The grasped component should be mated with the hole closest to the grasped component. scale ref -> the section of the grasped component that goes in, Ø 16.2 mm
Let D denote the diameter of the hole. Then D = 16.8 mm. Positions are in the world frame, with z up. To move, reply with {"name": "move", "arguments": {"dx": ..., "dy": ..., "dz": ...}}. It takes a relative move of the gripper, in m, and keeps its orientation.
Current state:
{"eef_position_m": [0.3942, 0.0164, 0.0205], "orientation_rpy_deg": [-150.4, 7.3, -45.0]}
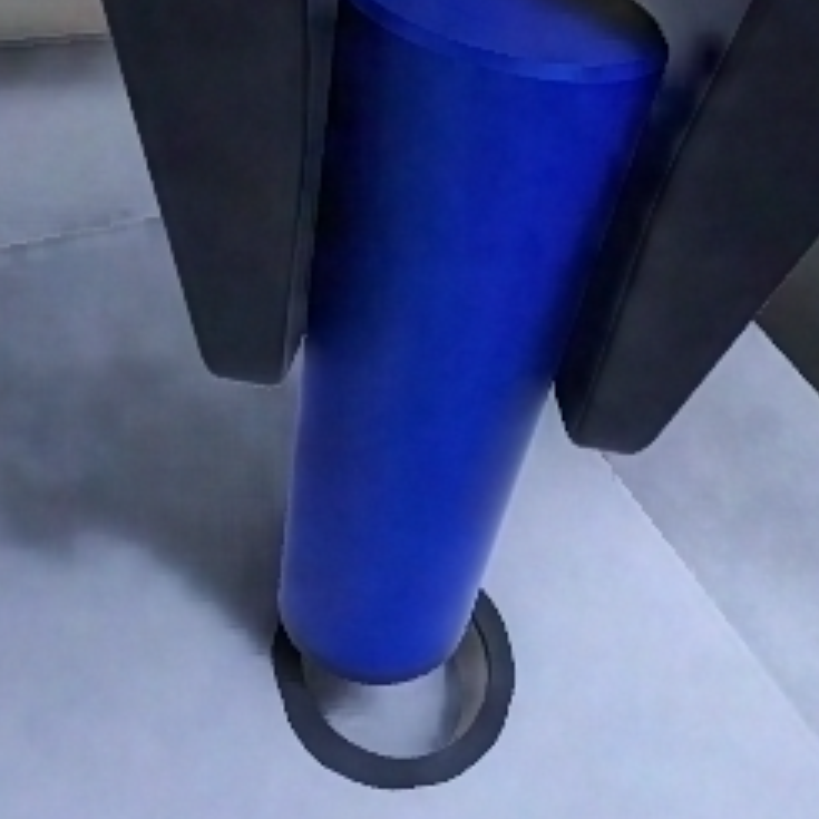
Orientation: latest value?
[-150.4, 7.3, -45.0]
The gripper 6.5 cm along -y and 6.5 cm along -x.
{"name": "move", "arguments": {"dx": -0.0650, "dy": -0.0650, "dz": 0.0000}}
